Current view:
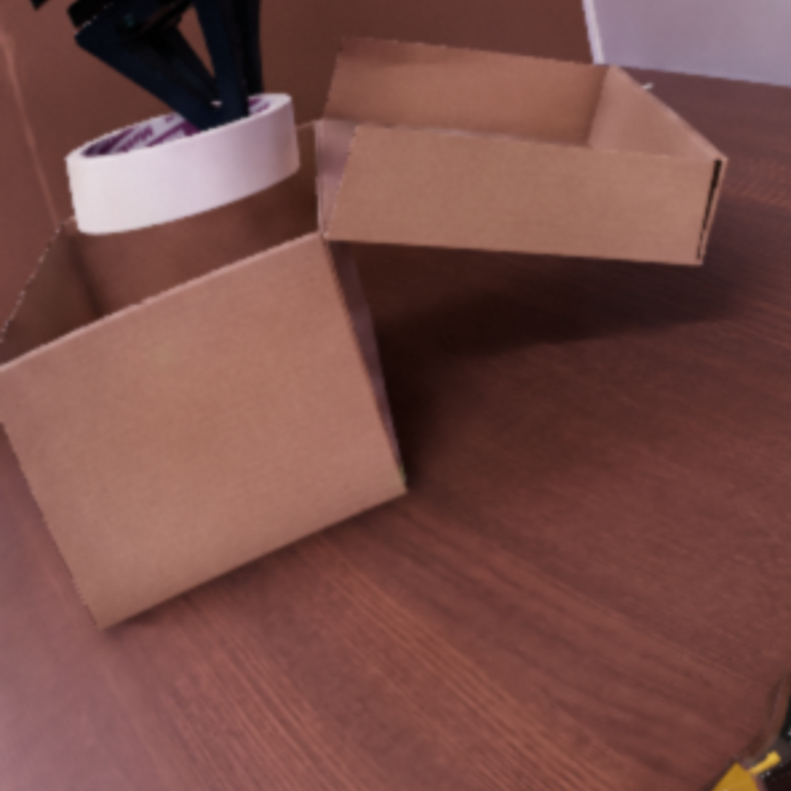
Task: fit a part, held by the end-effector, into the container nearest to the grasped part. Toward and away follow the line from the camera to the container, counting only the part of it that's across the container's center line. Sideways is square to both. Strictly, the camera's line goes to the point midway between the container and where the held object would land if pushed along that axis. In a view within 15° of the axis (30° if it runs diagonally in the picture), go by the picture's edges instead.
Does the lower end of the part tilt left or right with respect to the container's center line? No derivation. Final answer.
Left

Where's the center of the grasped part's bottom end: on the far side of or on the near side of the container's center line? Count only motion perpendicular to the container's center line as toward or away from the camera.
Near side

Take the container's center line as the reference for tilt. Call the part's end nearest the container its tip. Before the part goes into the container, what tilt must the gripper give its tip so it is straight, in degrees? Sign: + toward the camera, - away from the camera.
-2°

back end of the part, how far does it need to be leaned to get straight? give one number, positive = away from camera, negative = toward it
-2°
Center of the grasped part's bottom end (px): (188, 193)
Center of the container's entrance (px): (168, 225)
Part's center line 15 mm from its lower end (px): (181, 153)
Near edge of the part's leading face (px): (196, 213)
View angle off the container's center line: 78 degrees
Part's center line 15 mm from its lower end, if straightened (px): (177, 155)
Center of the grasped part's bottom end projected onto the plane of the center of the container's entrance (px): (198, 226)
